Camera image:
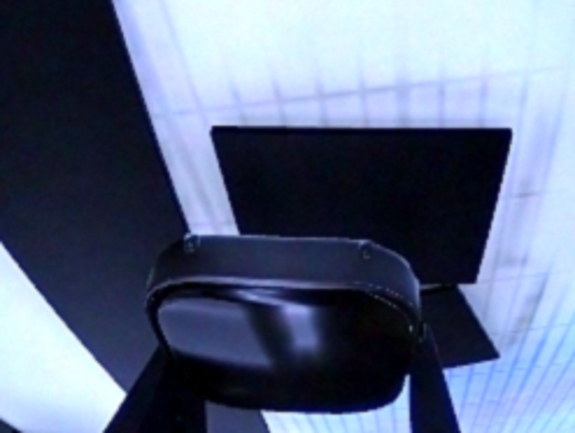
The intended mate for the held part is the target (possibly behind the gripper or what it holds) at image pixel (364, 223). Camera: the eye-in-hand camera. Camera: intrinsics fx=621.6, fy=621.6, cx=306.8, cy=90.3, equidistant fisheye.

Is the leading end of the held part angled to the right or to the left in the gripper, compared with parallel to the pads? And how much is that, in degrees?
right, 0.6°

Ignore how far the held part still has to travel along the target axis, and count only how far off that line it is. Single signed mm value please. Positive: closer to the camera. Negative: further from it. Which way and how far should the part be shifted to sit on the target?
-5

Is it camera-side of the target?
Yes.

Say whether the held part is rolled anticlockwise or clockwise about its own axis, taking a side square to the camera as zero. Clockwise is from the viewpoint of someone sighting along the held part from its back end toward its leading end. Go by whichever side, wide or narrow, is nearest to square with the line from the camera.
anticlockwise

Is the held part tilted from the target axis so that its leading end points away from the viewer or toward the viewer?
away

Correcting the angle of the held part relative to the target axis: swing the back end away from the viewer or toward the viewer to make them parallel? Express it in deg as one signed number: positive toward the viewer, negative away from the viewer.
-2.9

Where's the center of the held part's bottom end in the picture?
(289, 304)

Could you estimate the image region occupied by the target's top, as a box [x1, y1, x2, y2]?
[208, 132, 524, 285]

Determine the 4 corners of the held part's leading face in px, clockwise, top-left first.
(159, 223), (408, 231), (386, 359), (206, 351)

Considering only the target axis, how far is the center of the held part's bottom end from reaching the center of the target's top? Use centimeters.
2.1 cm

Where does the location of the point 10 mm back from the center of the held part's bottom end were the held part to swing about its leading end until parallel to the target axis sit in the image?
(285, 357)

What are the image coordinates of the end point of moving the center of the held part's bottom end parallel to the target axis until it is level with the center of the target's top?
(297, 206)
